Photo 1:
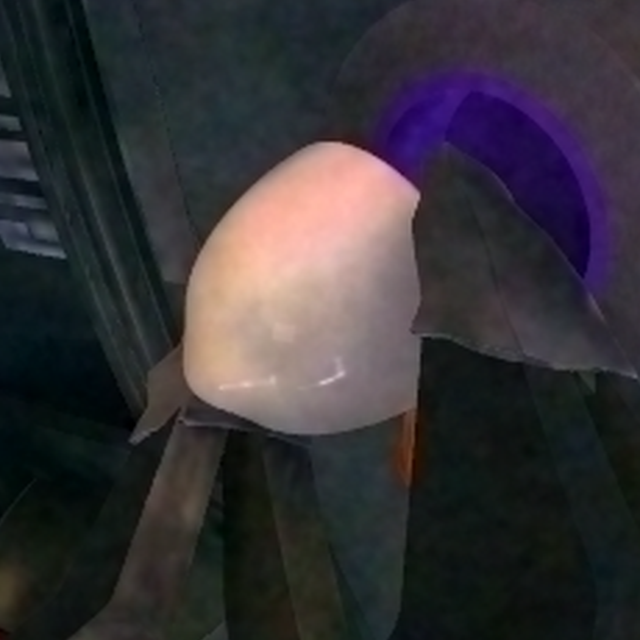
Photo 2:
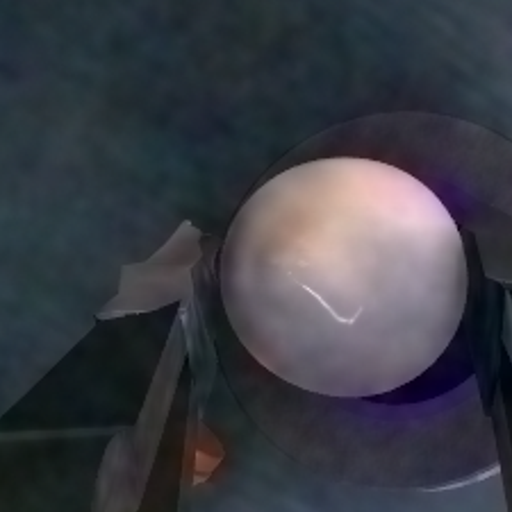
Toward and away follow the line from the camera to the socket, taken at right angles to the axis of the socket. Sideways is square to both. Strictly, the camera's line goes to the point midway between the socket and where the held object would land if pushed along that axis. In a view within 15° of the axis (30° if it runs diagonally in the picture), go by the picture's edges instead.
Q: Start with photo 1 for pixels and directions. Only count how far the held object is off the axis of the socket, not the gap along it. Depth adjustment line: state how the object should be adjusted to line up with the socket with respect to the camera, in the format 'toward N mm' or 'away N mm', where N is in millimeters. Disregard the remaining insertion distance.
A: toward 5 mm
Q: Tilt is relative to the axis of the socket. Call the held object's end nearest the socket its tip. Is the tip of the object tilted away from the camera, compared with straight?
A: No
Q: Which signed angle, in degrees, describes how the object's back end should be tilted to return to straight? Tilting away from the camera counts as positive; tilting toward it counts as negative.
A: -8°
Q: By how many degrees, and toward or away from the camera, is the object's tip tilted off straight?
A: 8 degrees, toward the camera.
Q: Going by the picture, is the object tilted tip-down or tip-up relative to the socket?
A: tip-up
